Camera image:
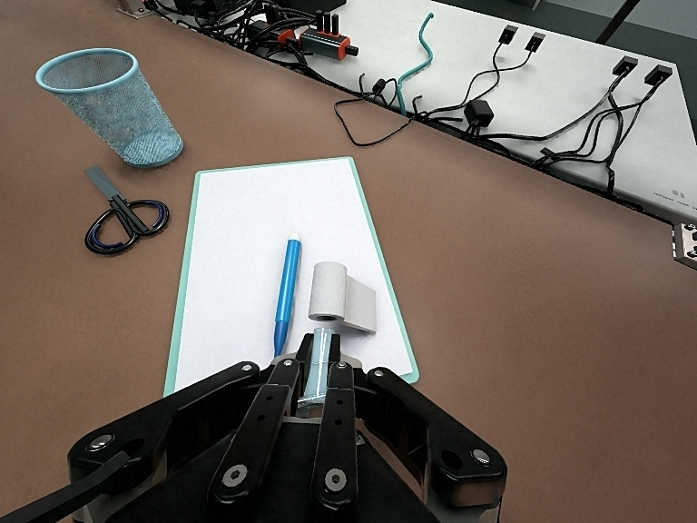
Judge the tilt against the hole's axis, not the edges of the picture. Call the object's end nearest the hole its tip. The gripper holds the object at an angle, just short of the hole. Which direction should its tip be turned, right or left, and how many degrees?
Left, 2 degrees

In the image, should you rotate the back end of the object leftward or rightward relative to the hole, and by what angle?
Rightward, 2°

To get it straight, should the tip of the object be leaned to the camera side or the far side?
Lean it 5° to the camera side.
